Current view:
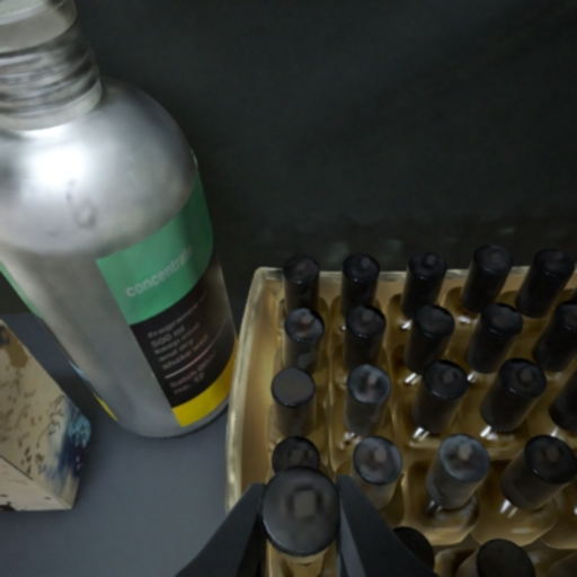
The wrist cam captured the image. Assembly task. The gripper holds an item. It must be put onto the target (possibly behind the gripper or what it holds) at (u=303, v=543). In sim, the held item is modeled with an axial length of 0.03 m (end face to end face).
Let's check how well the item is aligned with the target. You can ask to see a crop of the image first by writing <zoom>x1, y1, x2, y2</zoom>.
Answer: <zoom>210, 407, 380, 577</zoom>
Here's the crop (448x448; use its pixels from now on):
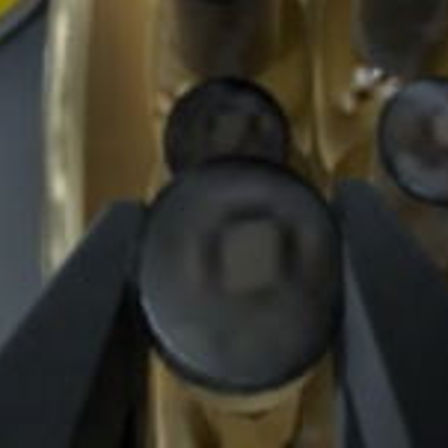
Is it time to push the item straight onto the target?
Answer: Not yet. Tilt the item's rear end 8.1° up in the image, pivoting on its bottom. Move the item 3.4 mm up in the image. Then slide it straight on.
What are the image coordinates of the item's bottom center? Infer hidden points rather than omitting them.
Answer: x=241, y=312
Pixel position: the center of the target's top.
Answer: x=246, y=360
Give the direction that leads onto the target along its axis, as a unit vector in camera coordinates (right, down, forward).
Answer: [0.05, 0.62, 0.78]
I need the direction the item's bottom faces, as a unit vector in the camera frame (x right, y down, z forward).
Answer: [0.03, 0.51, 0.86]
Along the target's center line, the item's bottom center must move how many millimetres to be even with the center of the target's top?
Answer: Unclear from nearly end-on: probably 29 to 46 mm. A side view would help.
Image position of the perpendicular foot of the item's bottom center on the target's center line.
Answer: x=237, y=271
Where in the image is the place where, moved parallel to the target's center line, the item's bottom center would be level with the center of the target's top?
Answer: x=250, y=394
